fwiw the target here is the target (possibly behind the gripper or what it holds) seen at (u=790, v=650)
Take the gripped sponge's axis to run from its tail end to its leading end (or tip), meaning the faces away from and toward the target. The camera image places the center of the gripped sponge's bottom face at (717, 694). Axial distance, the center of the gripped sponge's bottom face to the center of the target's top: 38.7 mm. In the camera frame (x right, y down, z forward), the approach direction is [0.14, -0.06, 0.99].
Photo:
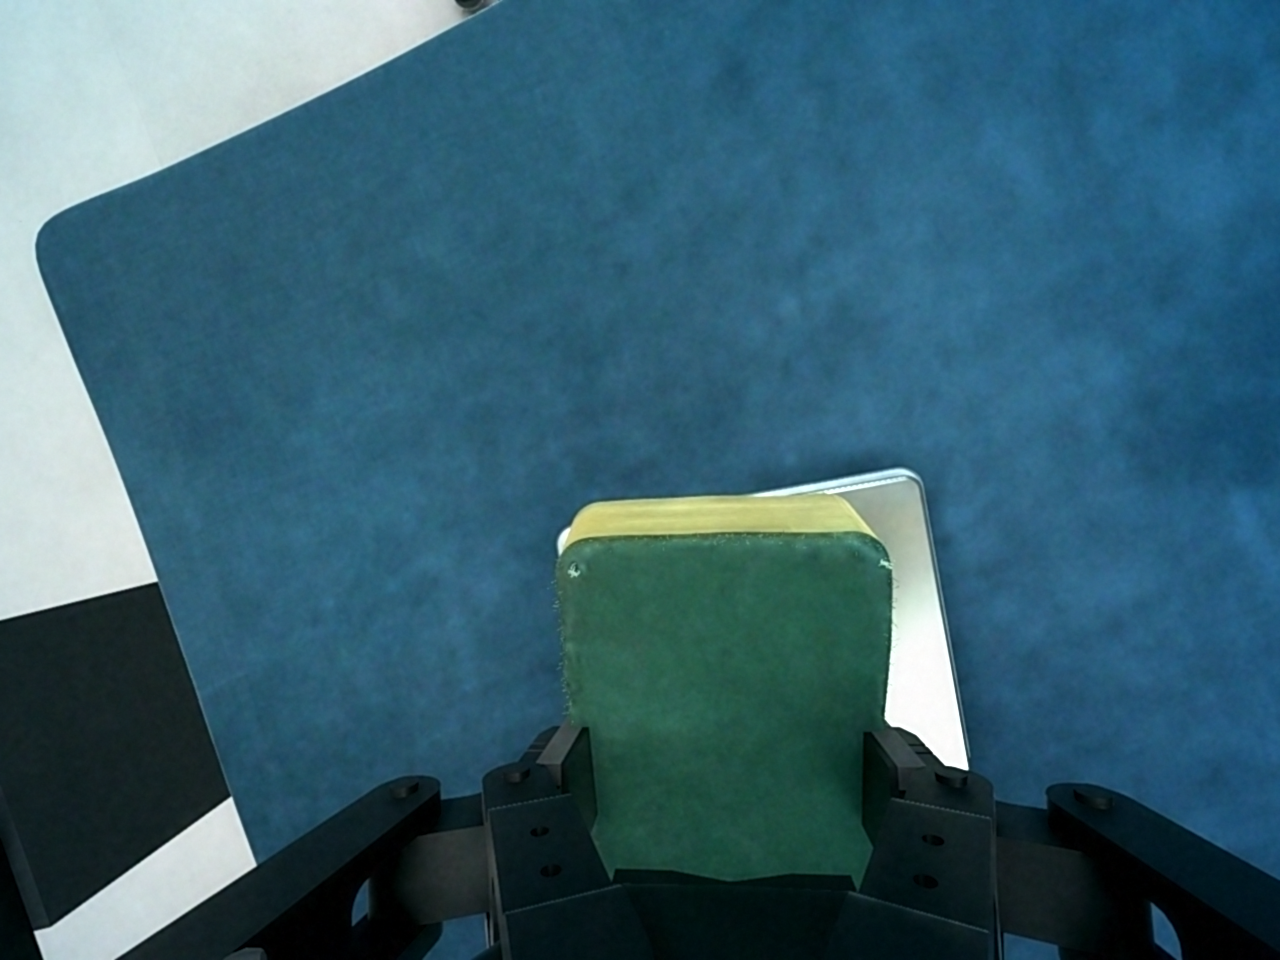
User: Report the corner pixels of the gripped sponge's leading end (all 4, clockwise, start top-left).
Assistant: (568, 500), (857, 489), (852, 871), (605, 858)
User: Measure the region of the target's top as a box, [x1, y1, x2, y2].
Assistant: [615, 471, 975, 813]
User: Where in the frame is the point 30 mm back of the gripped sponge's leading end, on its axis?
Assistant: (717, 776)
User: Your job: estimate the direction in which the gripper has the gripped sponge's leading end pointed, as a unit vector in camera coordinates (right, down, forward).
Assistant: [0.13, -0.23, 0.96]
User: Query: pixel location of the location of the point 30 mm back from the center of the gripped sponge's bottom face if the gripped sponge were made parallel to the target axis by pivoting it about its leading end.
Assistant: (716, 754)
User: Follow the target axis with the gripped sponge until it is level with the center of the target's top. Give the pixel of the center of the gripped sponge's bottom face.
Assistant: (718, 644)
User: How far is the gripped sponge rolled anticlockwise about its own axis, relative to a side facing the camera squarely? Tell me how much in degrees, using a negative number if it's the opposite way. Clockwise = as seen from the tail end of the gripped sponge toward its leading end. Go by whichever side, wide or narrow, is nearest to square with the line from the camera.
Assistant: 3
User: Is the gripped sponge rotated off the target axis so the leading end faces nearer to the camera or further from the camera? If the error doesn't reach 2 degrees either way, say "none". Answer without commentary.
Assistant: Nearer
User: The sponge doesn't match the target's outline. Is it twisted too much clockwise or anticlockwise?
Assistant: clockwise
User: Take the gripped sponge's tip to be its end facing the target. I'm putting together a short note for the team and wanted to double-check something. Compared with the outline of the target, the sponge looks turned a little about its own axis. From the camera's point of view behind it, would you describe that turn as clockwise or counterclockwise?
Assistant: Clockwise
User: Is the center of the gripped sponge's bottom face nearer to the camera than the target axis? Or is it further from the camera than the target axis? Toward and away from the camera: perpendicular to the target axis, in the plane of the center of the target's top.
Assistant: Nearer
